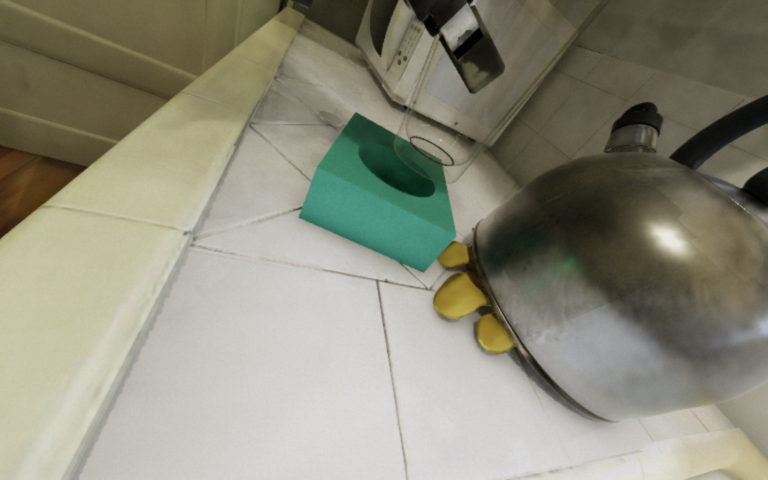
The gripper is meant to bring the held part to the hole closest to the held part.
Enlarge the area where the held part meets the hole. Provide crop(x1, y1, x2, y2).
crop(270, 0, 580, 310)
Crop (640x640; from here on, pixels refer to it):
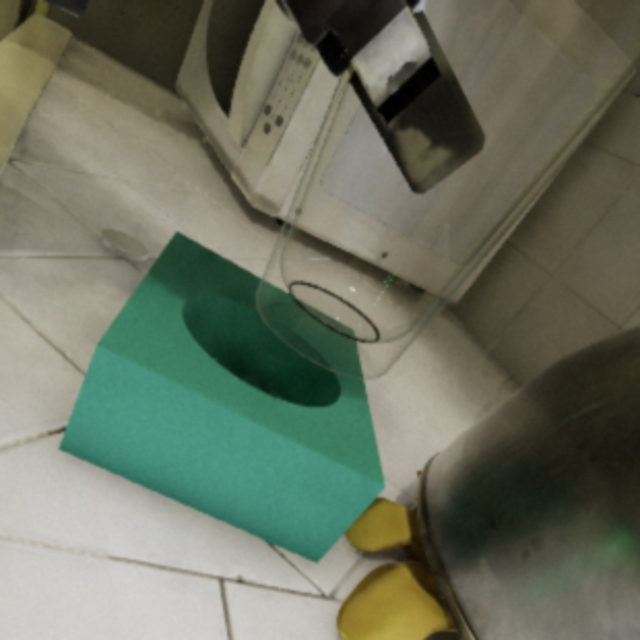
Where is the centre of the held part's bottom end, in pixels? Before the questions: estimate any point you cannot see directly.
[319, 337]
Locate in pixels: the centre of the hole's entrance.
[264, 348]
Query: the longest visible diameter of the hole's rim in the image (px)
181 px
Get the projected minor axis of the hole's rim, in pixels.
69 px
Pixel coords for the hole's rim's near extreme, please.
[241, 379]
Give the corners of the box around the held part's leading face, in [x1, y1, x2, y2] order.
[255, 297, 380, 382]
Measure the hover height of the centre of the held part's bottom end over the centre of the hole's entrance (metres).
0.008 m
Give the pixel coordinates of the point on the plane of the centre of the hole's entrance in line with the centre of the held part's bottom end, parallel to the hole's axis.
[309, 353]
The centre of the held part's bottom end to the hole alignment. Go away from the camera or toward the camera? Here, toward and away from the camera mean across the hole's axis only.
toward
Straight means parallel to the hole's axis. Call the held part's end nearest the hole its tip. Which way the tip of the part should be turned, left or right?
It should be turned to the left.
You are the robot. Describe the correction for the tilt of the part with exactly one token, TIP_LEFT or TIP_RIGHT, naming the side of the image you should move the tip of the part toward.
TIP_LEFT
